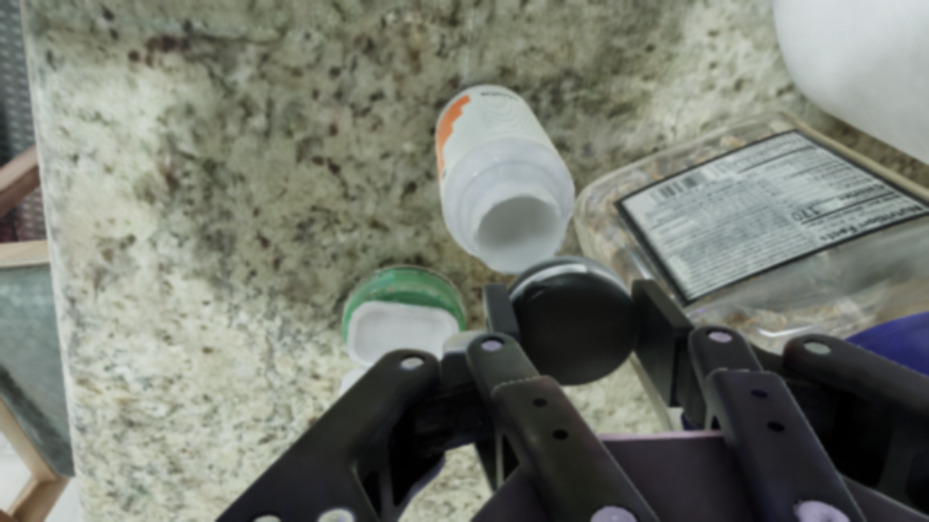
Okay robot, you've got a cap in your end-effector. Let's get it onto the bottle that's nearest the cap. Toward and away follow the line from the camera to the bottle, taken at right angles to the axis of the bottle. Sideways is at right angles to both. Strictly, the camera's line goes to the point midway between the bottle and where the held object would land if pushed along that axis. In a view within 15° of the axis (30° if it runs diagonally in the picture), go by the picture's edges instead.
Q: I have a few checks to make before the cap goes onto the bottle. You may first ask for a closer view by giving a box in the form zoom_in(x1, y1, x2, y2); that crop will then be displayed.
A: zoom_in(360, 150, 630, 420)
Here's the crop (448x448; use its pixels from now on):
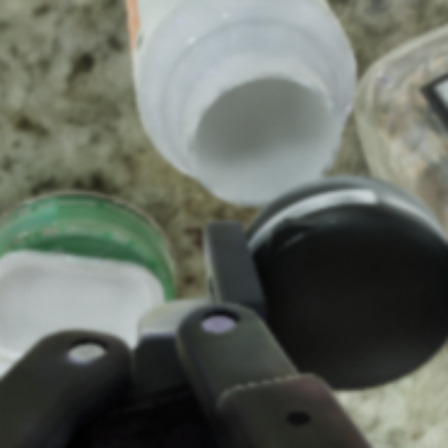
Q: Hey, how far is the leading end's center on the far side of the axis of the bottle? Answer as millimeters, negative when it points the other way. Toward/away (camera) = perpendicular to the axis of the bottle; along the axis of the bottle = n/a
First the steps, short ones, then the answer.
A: Leading end at [339, 265], bottle at [264, 142]
Gap along the axis ≈ 24.1 mm
Pushed straight on, it lands at [312, 197]
Its miss has a component of 67.1 px farther from the camera
Scale that way ≈ 3.99 px/mm
Offset = 67.1 / 3.99 = 16.8 mm
So: 16.8
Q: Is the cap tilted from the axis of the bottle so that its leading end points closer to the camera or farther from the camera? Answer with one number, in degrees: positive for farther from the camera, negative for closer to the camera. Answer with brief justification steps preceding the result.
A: If it were straight, the cap would be seen about 40° from end-on
It's seen about 36° from end-on
Its rear end leans 40 - 36 = 4° closer to the camera, so its leading end points farther from the camera
So: 4
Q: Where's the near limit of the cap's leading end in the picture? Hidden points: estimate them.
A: [309, 180]
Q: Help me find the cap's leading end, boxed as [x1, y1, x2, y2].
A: [234, 173, 445, 347]
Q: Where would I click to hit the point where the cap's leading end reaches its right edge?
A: [443, 233]
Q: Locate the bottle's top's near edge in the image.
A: [239, 77]
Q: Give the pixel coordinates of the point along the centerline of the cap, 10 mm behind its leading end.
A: [348, 296]
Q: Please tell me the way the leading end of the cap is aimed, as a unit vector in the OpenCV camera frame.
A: [0.00, -0.49, 0.87]
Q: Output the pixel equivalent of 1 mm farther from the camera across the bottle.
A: 4.2
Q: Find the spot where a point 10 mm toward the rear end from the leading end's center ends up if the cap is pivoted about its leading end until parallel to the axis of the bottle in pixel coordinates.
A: [352, 298]
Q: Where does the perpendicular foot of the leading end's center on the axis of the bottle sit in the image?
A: [286, 207]
